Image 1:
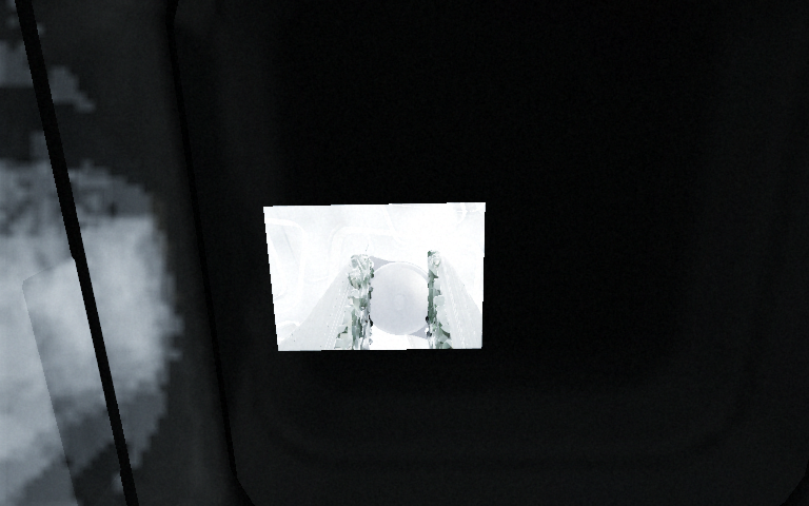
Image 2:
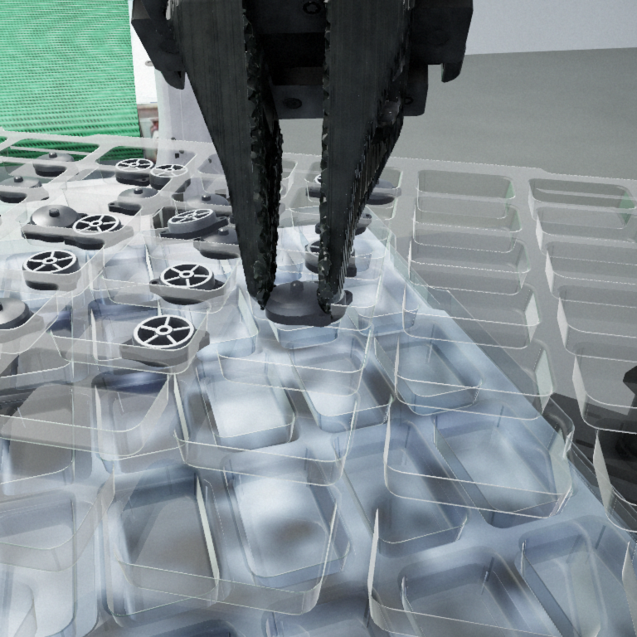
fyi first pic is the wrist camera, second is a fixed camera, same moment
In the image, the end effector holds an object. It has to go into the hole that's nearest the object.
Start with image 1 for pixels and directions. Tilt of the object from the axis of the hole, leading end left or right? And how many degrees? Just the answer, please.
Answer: 4 deg left
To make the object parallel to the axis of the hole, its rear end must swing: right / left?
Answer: left
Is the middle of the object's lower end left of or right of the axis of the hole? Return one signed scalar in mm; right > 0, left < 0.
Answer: -0.4
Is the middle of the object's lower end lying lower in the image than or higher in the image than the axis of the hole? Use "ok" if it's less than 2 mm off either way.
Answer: lower
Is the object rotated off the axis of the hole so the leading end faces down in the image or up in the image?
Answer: up
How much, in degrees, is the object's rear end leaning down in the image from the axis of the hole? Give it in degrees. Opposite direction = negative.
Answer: 8
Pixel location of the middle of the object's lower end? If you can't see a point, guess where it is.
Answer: [399, 296]
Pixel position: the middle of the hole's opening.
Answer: [402, 279]
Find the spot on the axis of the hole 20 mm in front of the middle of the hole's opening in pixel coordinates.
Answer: [396, 279]
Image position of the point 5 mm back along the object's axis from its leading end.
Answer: [399, 299]
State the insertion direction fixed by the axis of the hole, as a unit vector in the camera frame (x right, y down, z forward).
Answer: [0.08, 0.05, 1.00]
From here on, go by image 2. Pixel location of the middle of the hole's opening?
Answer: [295, 336]
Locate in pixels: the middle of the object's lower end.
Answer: [298, 311]
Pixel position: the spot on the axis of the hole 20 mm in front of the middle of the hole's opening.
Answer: [295, 275]
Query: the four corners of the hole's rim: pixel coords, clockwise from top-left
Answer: [237, 304], [373, 319], [363, 372], [210, 354]
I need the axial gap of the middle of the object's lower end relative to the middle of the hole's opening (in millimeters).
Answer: 5.7
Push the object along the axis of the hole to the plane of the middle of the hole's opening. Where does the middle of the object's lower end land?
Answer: [298, 327]
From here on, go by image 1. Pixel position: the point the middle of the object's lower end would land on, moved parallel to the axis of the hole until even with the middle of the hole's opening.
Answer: [401, 295]
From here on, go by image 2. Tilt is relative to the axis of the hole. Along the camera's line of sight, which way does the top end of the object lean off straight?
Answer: Away from the camera
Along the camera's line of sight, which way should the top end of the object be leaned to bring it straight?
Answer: Toward the camera
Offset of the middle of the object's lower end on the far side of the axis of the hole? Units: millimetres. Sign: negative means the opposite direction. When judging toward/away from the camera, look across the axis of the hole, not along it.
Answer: 4.4
